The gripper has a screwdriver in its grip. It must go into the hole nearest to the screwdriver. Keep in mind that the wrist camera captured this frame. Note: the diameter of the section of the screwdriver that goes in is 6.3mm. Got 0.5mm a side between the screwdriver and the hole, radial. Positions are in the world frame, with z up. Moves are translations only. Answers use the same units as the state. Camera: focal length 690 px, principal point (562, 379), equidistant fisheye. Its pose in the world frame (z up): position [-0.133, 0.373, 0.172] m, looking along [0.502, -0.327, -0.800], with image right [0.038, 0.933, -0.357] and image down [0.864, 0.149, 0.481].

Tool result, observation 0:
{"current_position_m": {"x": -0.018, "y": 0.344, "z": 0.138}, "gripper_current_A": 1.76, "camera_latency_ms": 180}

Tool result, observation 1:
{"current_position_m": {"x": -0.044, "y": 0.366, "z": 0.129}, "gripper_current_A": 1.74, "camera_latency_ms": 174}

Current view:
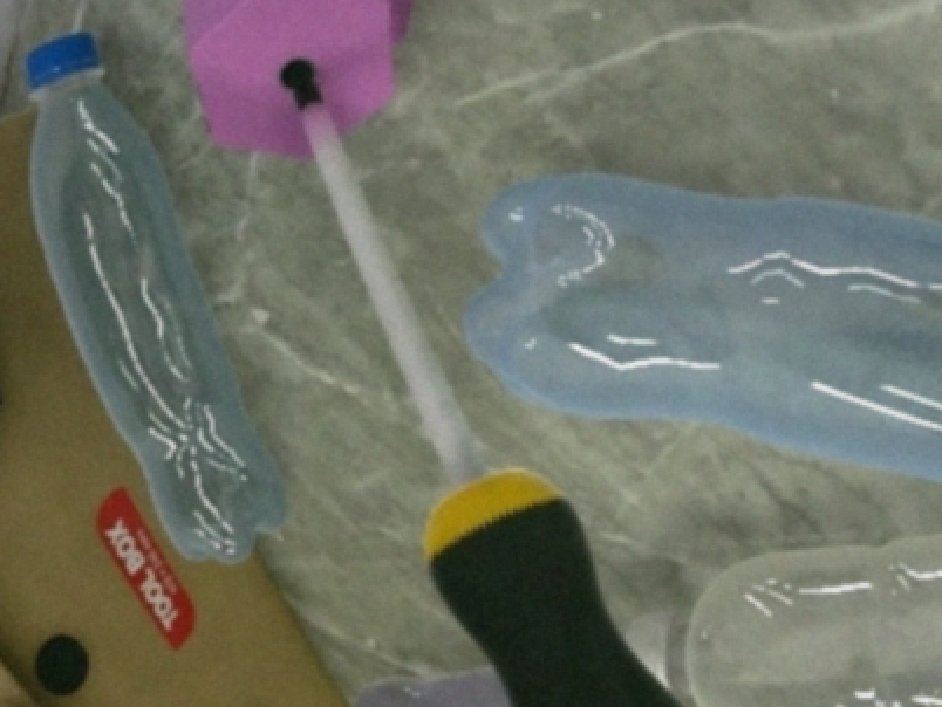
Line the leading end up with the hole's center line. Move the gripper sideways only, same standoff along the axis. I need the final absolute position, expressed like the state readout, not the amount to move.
{"x": -0.046, "y": 0.366, "z": 0.130}
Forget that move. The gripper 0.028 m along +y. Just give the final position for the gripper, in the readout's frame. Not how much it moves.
{"x": -0.044, "y": 0.394, "z": 0.129}
